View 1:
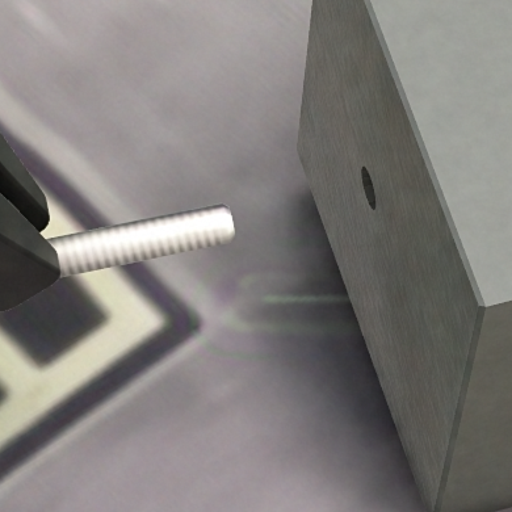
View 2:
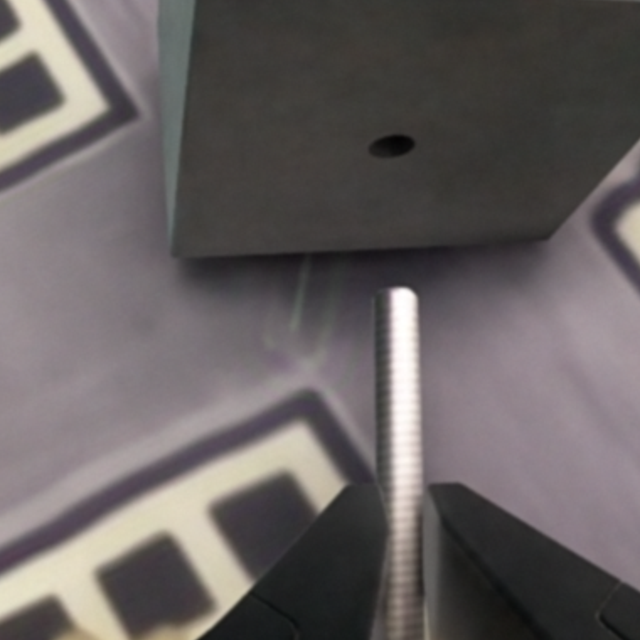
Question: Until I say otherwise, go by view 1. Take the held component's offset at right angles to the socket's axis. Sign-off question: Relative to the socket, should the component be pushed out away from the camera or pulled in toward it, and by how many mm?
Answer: In toward the camera, 3.6 mm
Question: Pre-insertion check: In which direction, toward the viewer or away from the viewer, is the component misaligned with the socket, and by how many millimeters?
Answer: Away from the viewer, 3.6 mm
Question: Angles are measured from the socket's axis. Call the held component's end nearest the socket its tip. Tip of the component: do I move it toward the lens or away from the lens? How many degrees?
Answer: Away from the lens, 7°
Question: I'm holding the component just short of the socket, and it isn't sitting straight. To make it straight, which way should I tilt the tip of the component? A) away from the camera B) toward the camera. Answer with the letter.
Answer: A
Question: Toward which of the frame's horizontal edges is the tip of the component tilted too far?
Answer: Toward the bottom edge
